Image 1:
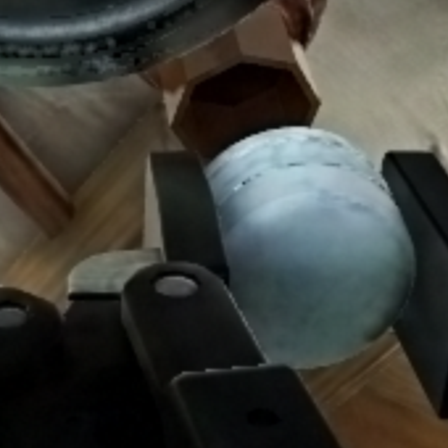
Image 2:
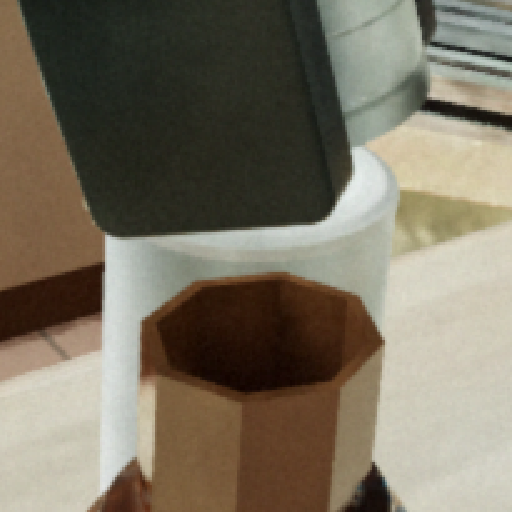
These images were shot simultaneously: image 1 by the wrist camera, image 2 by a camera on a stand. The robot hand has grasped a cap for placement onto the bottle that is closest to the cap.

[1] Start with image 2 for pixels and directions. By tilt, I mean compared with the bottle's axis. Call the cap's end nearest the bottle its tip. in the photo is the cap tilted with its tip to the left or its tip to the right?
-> right

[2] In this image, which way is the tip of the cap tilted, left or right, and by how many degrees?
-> Right, 14 degrees

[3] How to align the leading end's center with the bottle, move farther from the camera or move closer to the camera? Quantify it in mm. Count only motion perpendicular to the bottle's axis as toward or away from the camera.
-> Closer, 2 mm

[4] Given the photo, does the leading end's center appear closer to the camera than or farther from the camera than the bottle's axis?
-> Farther
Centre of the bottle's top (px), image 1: (245, 115)
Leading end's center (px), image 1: (286, 216)
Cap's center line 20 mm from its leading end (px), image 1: (313, 290)
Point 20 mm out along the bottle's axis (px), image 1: (267, 198)
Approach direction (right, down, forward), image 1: [-0.07, -0.68, 0.73]
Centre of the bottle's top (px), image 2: (264, 332)
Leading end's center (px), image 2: (280, 107)
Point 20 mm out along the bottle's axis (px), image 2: (277, 158)
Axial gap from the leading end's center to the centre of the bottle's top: 25 mm
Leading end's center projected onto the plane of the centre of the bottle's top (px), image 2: (264, 321)
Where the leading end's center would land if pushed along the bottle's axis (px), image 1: (256, 112)

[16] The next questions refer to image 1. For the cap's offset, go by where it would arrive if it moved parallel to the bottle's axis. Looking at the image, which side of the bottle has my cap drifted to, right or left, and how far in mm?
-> Right, 2 mm

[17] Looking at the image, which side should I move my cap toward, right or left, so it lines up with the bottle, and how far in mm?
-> Left, 2 mm
